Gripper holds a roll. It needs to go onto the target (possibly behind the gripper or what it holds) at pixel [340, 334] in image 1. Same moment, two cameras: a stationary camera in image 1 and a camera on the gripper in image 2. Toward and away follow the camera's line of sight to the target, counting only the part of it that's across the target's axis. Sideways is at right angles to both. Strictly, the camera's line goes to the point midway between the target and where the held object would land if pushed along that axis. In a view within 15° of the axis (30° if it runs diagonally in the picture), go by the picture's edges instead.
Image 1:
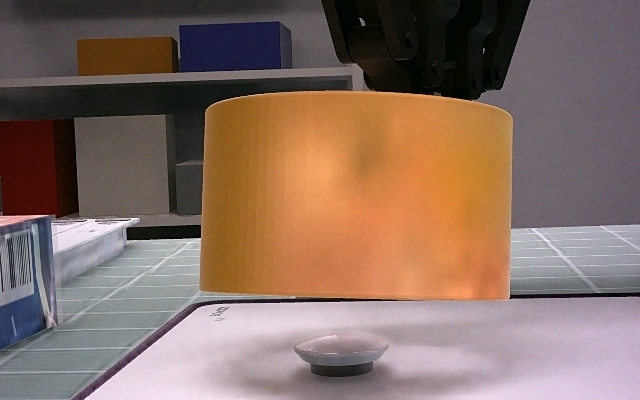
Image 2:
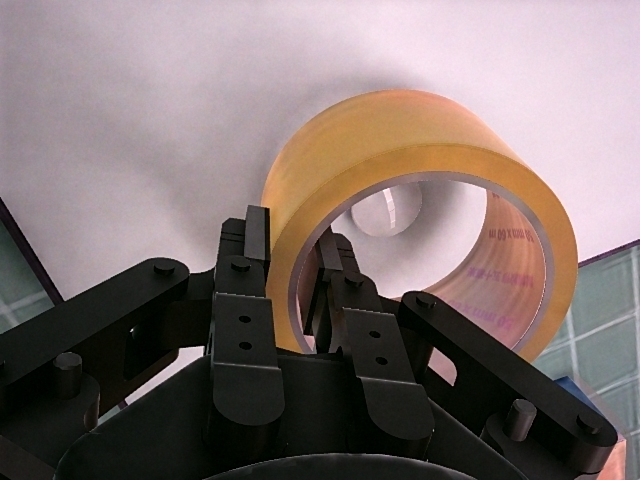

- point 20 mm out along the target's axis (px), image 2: x=408, y=230
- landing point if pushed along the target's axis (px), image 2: x=378, y=202

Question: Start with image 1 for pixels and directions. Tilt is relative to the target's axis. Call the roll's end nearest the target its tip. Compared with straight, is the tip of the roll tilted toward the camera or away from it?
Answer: The tip is tilted 8° toward the camera.

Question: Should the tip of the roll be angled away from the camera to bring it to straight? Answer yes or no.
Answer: yes
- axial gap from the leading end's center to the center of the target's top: 11.3 mm
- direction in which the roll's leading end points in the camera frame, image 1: [-0.03, 1.00, -0.07]
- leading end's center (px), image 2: x=388, y=214
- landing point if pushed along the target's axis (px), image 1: x=354, y=332
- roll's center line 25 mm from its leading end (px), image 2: x=401, y=246
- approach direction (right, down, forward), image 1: [0.04, 1.00, 0.08]

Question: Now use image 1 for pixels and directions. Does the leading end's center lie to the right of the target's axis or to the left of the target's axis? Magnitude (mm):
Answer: 4.4 mm right

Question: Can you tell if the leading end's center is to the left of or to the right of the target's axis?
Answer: right
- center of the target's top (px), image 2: x=389, y=207
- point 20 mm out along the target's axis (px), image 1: x=338, y=270
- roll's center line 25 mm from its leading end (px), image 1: x=355, y=215

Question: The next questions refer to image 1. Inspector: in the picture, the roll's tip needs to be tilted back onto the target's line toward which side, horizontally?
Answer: Right
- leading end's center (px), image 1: x=353, y=296

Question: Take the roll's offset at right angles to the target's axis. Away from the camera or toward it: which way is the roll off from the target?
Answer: away
